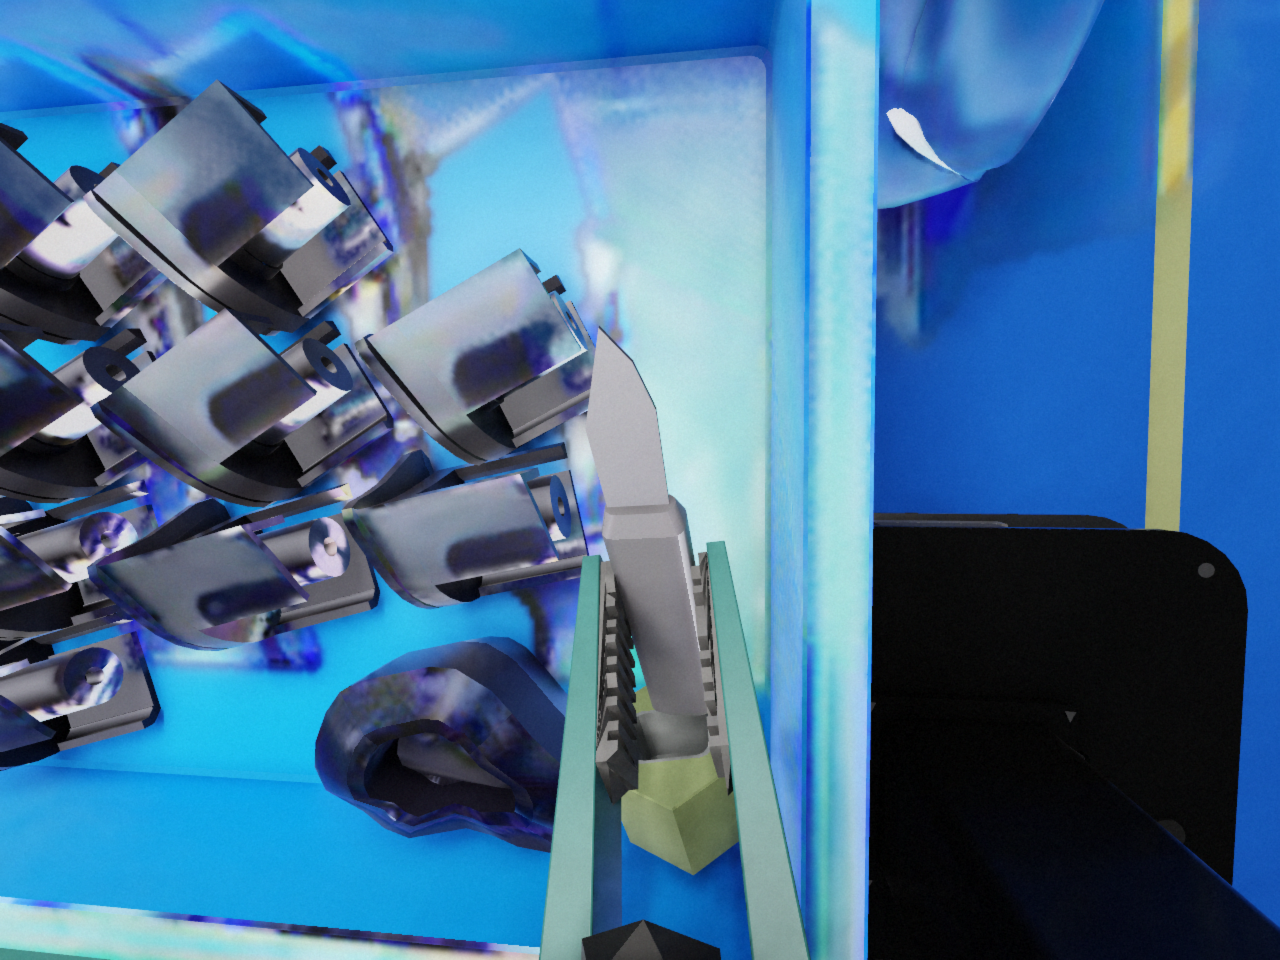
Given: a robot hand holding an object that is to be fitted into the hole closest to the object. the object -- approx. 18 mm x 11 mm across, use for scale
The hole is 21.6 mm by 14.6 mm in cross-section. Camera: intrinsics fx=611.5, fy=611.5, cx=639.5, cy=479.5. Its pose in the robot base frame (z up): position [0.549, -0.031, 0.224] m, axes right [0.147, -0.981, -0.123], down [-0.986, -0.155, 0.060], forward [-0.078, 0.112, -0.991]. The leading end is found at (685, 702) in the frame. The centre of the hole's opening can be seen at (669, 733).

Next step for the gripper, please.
Tilt the object's rear end 5° farther from the camera, pivoting on its leading end. Roll it 7° counterclockwise, as seen from its rear end. Shift the object 0.007 m left and 0.005 m closer to the camera. Then slide it straight in.
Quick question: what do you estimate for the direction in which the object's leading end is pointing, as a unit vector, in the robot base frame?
[-0.78, -0.22, -0.59]
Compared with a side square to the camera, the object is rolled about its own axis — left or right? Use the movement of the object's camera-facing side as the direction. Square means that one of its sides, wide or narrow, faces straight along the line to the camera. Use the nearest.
Left
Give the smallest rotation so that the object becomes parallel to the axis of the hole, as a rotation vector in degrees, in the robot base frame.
[-2, 5, 1]
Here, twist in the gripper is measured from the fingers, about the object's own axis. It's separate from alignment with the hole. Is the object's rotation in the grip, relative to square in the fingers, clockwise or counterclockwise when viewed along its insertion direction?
Clockwise
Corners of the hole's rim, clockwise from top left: (632, 715), (705, 706), (710, 753), (631, 762)
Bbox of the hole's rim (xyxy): [631, 706, 710, 762]
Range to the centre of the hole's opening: 18.6 cm
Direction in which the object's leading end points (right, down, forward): [0.17, 0.77, 0.62]
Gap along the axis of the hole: 0.004 m
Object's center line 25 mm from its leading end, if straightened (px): (671, 643)
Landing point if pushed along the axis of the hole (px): (688, 711)
